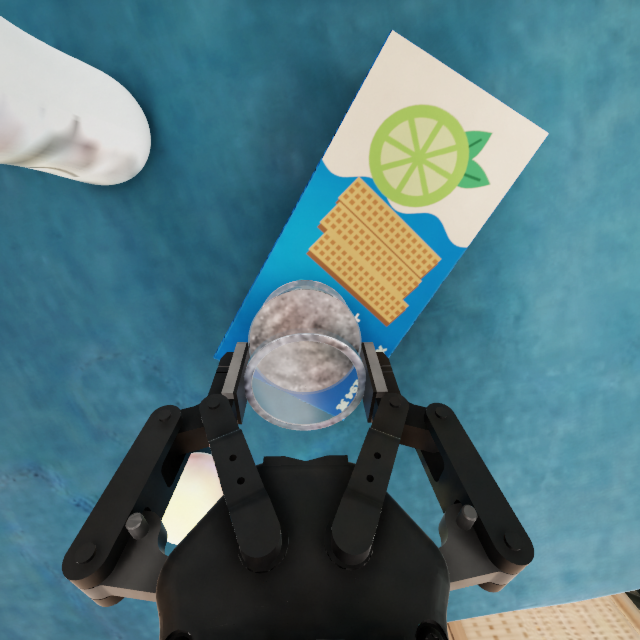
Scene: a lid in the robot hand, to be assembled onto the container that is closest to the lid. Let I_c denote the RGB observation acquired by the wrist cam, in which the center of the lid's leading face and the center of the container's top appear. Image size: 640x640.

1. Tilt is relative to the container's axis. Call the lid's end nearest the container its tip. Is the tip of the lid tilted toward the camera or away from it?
toward

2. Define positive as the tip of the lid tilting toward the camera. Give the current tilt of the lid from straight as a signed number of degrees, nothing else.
10.6

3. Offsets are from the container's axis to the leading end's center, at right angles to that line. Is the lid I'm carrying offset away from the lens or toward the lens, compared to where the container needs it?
It's offset away from the lens.

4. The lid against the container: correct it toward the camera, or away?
toward the camera

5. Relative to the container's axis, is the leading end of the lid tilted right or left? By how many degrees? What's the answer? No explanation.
left, 1.2 deg
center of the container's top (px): (305, 343)
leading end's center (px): (305, 378)
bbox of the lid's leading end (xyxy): [245, 327, 364, 421]
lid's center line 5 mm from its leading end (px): (305, 385)
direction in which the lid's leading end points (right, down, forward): [-0.06, -0.48, 0.88]
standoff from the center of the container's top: 8 mm
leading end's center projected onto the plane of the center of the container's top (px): (305, 371)
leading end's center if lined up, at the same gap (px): (305, 349)
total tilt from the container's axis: 10.6 deg
